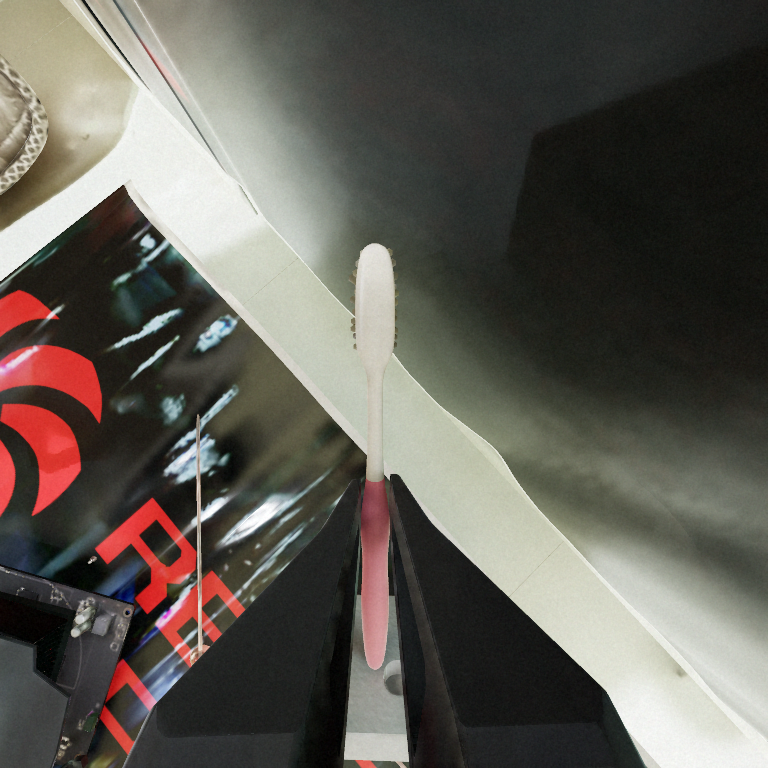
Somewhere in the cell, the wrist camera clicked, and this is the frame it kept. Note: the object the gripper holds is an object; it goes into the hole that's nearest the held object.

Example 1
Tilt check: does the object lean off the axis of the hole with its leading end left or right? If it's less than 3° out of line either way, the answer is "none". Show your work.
Leading end at (375, 666)
50 mm back along its center line: (374, 595)
If it were straight, that would be at (373, 592)
The difference has a component of 1.2 px right
At about 2.36 px/mm, that's 1.2 / 2.36 = 0.5 mm
Its rear end leans asin(0.5 / 50) = 1° that way, so its leading end points left
Answer: none
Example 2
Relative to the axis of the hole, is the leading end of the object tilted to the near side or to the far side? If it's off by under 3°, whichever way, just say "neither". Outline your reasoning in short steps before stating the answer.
Leading end at (375, 666)
50 mm back along its center line: (374, 595)
If it were straight, that would be at (373, 592)
The difference has a component of 2.4 px to the near side
At about 2.38 px/mm, that's 2.4 / 2.38 = 1.0 mm
Its rear end leans asin(1.0 / 50) = 1° that way, so its leading end points to the far side
Answer: neither
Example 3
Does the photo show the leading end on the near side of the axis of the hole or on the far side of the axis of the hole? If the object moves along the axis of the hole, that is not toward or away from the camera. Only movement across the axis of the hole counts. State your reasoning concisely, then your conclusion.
Leading end at (375, 666), hole at (398, 676)
Gap along the axis ≈ 2.4 mm
Pushed straight in, it lands at (375, 669)
Its miss has a component of 7.0 px to the far side
Scale that way ≈ 2.63 px/mm
Offset = 7.0 / 2.63 = 2.7 mm
Answer: Far side
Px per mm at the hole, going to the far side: 2.7
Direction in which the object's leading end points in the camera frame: [-0.01, 0.94, 0.35]
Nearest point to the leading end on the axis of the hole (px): (398, 673)
